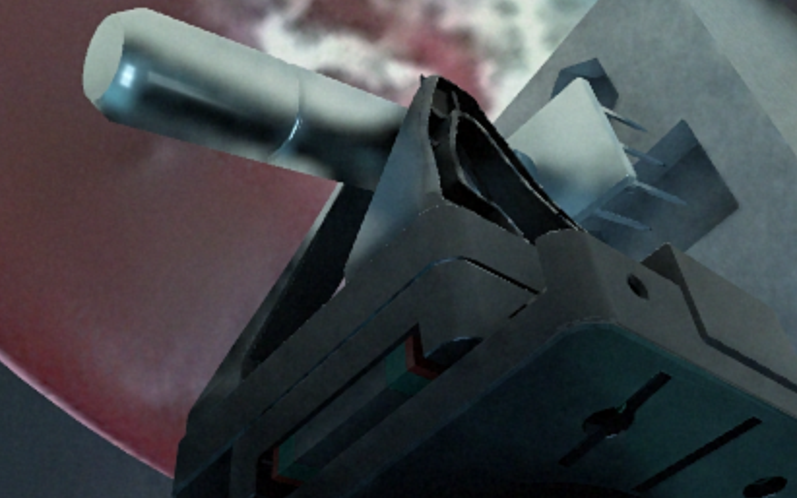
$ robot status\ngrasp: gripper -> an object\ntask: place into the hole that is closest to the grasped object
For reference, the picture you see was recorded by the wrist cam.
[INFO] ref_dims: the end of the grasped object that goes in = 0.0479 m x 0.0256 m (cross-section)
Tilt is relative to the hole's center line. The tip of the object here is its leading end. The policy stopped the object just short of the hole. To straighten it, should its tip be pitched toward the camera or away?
Its tip should be pitched toward the camera.

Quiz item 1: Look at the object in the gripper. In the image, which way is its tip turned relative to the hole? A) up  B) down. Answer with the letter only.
B

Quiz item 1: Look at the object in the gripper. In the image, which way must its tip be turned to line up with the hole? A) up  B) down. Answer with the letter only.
A

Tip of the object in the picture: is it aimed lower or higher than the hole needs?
lower
